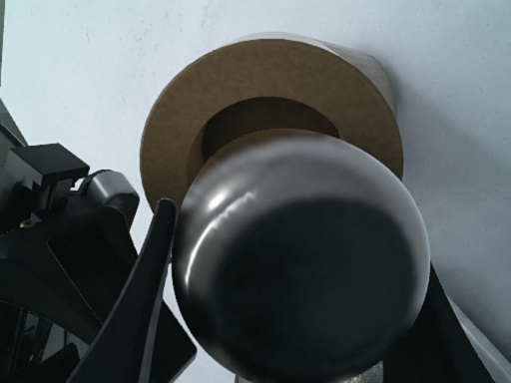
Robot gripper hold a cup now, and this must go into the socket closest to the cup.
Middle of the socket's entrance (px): (268, 180)
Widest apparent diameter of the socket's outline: 167 px
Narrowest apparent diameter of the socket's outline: 151 px
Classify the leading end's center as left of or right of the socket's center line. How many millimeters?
2.2 mm right
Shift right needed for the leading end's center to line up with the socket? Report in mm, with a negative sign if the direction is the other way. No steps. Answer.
-2.2
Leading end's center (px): (271, 208)
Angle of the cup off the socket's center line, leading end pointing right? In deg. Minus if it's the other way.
-9
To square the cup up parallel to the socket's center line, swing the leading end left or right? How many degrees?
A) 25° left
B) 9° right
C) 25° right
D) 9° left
B
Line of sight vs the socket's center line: 25°
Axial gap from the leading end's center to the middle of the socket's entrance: 10.8 mm
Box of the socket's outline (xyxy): [186, 97, 353, 248]
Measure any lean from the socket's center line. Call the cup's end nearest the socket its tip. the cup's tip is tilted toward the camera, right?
no
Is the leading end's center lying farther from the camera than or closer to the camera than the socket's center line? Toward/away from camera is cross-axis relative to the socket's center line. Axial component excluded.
Farther
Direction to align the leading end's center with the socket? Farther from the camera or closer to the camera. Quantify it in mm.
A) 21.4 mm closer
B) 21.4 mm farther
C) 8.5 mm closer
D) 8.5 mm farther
C
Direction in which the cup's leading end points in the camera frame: [-0.10, -0.24, 0.97]
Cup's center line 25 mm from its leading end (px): (281, 227)
